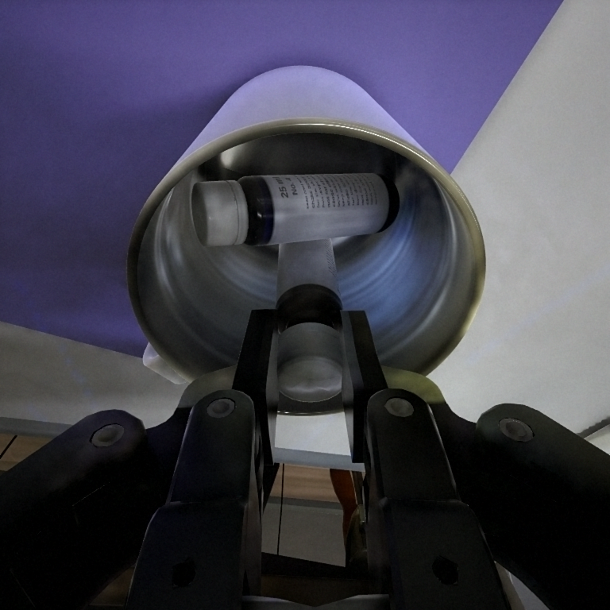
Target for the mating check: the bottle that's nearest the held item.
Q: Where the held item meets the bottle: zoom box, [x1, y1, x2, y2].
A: [260, 290, 390, 420]
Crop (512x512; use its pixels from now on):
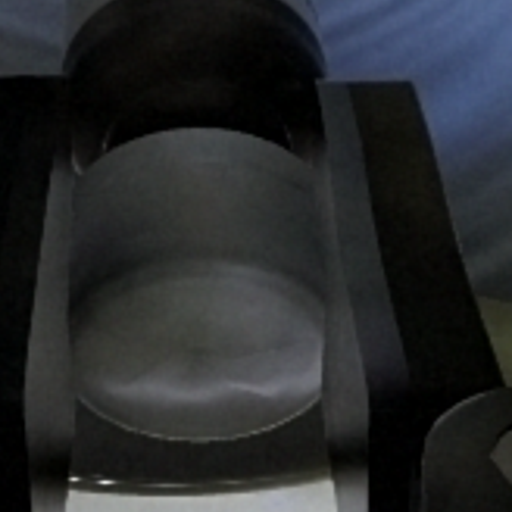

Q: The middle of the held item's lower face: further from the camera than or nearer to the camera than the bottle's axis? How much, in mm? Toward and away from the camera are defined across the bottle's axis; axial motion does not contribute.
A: 1.5 mm nearer

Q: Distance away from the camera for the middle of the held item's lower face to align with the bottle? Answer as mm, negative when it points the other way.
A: 1.5

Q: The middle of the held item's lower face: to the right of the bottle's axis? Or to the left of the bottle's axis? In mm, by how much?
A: 0.2 mm left

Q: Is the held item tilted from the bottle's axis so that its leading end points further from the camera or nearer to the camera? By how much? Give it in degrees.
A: 3° nearer
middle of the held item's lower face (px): (197, 223)
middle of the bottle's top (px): (199, 191)
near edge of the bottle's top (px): (195, 115)
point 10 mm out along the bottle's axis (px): (203, 278)
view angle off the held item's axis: 47°
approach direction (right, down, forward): [-0.02, -0.60, 0.80]
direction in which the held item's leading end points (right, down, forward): [0.00, -0.65, 0.76]
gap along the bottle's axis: 5.5 mm
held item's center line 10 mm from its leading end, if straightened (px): (202, 317)
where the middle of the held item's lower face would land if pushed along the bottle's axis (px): (195, 177)
